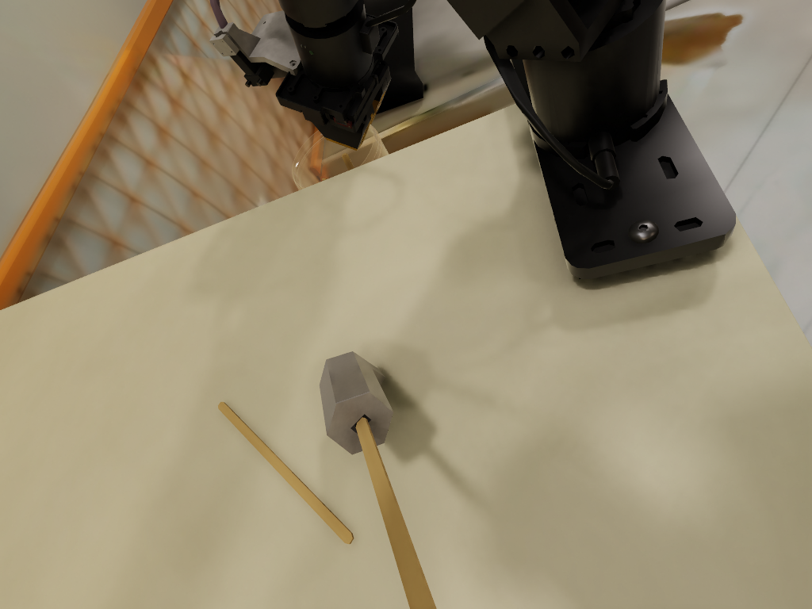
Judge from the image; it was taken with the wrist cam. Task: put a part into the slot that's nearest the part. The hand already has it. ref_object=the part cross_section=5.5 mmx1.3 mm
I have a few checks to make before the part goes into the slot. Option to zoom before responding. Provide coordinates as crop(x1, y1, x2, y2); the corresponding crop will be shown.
crop(340, 370, 440, 470)
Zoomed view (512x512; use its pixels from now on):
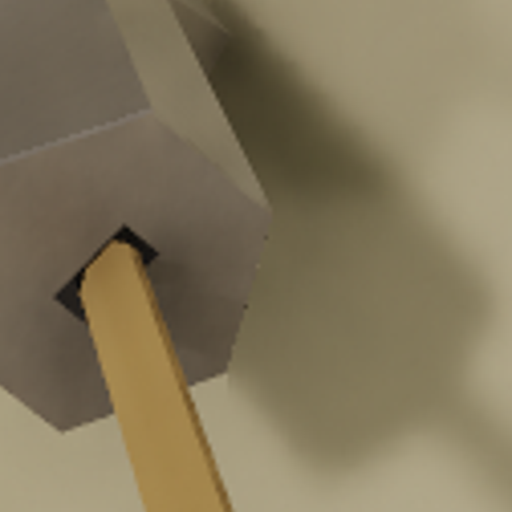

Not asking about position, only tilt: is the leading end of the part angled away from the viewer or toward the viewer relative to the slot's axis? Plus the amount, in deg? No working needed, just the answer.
0°

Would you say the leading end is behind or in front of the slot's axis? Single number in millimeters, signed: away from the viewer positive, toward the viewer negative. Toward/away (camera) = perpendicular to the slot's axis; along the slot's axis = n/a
-2.2

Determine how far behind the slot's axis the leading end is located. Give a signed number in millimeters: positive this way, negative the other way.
-2.2

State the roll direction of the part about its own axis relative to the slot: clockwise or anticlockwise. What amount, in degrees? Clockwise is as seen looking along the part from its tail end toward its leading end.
0°

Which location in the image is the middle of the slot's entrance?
(106, 275)

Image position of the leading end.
(104, 259)

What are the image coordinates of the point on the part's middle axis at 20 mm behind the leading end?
(147, 389)

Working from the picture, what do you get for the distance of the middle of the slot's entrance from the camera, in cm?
18.3 cm

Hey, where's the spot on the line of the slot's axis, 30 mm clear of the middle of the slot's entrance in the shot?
(173, 485)

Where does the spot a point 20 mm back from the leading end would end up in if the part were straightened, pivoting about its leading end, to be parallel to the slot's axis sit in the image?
(147, 390)

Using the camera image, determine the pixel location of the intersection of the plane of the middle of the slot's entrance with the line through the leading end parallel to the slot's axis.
(102, 251)
